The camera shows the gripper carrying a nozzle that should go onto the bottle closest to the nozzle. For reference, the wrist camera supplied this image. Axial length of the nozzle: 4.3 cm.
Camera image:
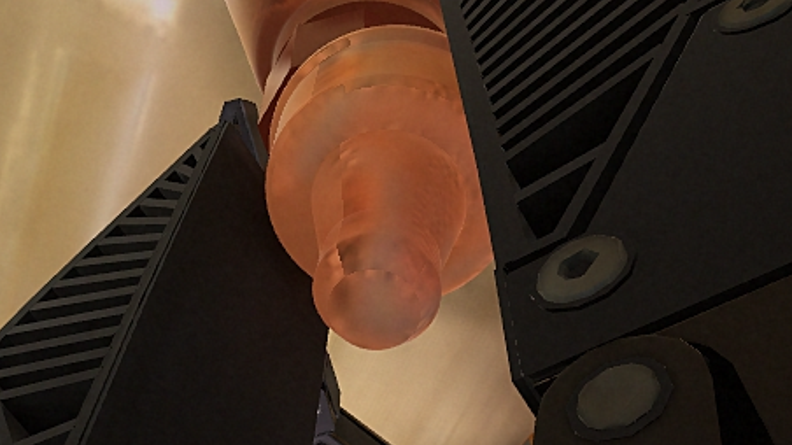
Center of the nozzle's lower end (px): (396, 145)
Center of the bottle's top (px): (352, 135)
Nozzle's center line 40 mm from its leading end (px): (379, 302)
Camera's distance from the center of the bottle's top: 12.7 cm
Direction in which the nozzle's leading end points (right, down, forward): [0.11, -0.37, 0.92]
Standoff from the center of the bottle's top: 2.8 mm
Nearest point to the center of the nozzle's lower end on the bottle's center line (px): (351, 146)
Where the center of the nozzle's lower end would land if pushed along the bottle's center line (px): (395, 135)
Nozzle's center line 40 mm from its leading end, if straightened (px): (407, 355)
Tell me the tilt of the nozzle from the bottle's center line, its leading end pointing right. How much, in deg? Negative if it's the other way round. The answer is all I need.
+4
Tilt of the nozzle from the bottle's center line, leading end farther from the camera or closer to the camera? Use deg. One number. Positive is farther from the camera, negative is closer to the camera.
+9
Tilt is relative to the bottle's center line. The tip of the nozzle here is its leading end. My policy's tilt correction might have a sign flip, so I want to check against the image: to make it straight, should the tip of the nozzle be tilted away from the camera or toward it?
The tip should be tilted toward the camera.
